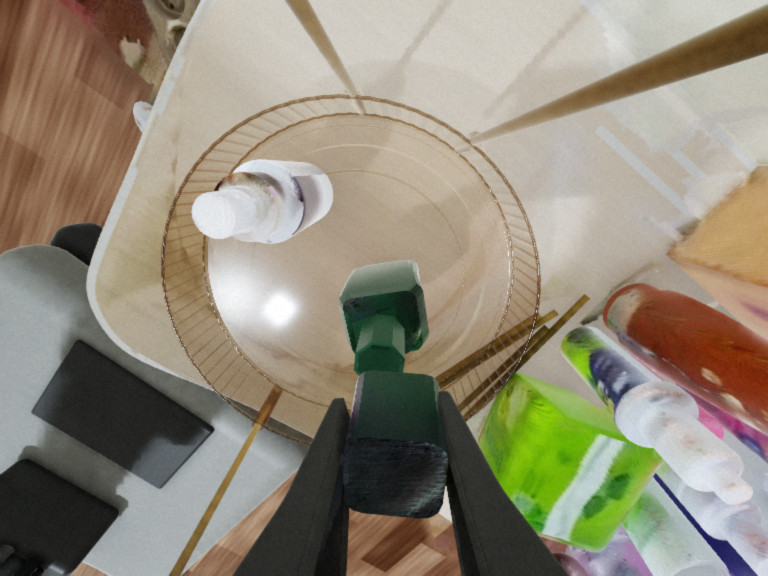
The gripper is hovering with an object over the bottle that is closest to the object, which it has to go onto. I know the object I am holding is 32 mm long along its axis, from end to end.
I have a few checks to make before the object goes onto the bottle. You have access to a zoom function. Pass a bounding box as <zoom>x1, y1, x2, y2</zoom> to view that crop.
<zoom>280, 310, 490, 520</zoom>
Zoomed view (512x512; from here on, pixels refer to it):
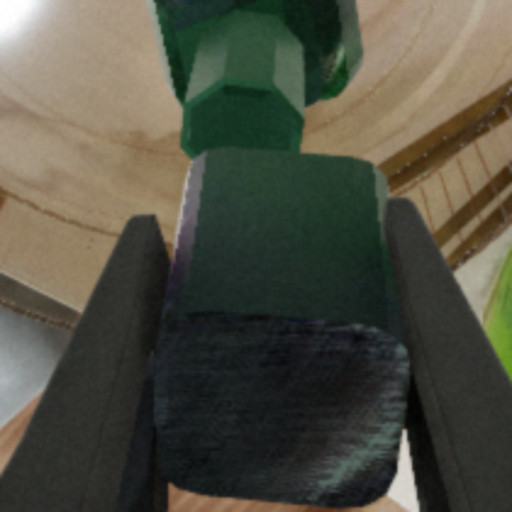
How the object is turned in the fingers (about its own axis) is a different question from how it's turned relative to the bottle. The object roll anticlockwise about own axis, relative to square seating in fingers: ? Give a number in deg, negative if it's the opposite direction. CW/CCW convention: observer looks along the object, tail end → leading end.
-9
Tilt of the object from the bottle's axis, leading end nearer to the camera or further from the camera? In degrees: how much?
4 degrees further
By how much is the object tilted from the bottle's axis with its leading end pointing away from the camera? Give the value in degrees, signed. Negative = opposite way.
+4
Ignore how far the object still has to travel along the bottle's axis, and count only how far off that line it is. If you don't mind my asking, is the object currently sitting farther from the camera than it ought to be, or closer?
closer
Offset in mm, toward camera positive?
1 mm
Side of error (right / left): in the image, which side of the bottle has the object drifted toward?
Right
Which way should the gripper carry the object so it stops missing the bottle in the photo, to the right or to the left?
It should carry it to the left.
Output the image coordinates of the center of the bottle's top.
[241, 133]
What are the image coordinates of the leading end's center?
[283, 236]
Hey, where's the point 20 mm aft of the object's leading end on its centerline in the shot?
[280, 334]
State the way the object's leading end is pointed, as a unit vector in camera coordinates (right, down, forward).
[0.05, -0.27, 0.96]
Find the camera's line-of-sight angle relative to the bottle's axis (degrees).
33
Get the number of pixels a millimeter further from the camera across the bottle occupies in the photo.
4.7
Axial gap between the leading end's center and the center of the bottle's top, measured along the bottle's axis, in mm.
28 mm
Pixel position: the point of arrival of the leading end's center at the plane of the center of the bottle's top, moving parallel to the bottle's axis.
[285, 132]
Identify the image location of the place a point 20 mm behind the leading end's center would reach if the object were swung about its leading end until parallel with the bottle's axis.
[281, 343]
